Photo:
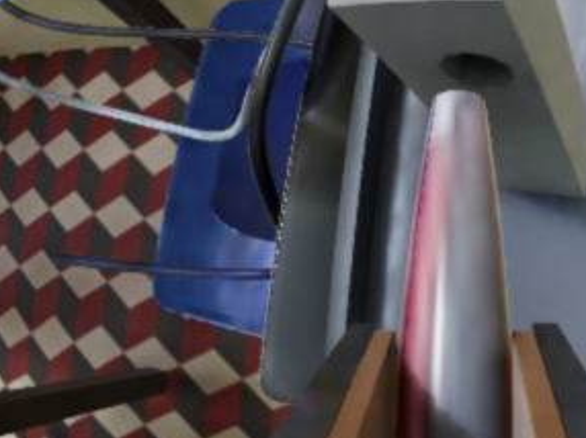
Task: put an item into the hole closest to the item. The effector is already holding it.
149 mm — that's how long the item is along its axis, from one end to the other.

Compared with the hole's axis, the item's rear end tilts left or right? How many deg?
right, 9°
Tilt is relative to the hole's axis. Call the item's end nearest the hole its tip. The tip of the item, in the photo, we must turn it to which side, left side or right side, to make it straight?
right
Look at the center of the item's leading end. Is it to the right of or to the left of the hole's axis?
left
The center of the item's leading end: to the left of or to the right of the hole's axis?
left
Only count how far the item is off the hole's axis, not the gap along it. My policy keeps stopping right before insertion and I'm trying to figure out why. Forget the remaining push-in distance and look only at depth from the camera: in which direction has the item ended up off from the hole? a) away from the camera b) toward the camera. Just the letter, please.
b
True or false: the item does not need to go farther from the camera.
False
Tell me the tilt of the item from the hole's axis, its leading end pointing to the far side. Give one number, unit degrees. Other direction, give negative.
3
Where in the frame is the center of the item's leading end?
(458, 101)
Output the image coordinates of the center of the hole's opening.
(476, 70)
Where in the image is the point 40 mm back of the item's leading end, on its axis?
(454, 367)
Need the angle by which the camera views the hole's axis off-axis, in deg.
66°
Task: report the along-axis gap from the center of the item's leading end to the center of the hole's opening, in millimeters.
7 mm
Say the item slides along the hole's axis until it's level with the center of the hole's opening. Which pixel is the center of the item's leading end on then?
(466, 61)
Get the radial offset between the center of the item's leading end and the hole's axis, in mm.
3 mm
